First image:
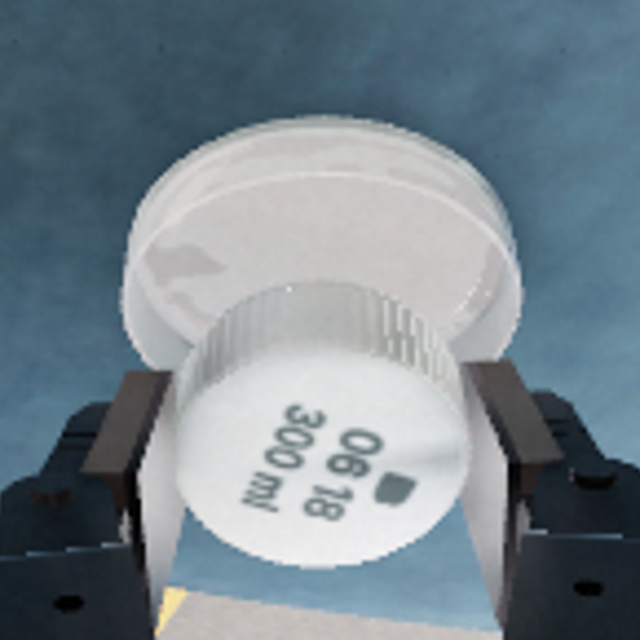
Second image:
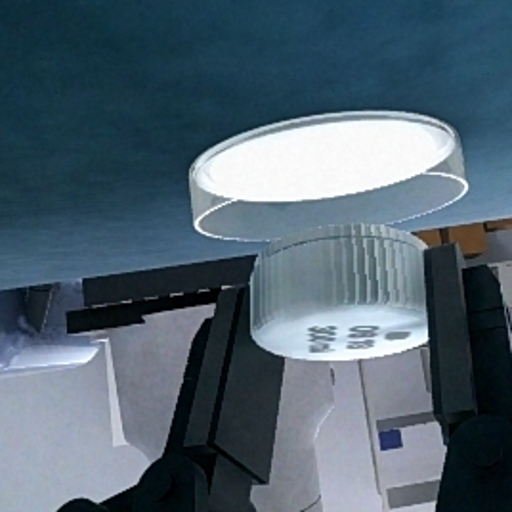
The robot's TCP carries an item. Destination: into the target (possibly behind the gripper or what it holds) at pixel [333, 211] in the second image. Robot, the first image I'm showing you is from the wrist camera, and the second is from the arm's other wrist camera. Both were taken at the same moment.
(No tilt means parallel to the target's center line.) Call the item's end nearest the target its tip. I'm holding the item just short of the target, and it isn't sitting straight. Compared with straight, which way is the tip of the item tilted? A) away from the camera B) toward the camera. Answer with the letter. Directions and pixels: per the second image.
A

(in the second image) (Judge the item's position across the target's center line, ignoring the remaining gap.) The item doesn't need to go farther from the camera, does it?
No, it doesn't.

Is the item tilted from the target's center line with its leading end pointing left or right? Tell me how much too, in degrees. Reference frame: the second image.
Right, 4 deg

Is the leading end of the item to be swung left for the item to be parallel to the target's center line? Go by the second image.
Yes
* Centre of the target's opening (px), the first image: x=322, y=317
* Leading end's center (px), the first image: x=319, y=390
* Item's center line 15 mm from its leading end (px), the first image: x=321, y=458
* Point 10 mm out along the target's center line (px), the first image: x=323, y=371
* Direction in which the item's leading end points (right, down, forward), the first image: [-0.02, -0.49, 0.87]
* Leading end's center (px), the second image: x=343, y=262
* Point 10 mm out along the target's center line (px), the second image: x=340, y=256
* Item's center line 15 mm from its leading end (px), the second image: x=347, y=327
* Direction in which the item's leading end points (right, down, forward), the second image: [-0.07, -0.90, 0.44]
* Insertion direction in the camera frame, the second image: [-0.15, -0.97, 0.17]
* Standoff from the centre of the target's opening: 11.0 mm
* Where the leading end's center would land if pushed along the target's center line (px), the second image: x=336, y=214
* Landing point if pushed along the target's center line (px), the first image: x=318, y=331

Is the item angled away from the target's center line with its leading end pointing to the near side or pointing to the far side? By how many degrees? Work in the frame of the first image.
Far side, 17 deg

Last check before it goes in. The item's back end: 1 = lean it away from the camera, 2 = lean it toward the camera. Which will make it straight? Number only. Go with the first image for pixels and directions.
1
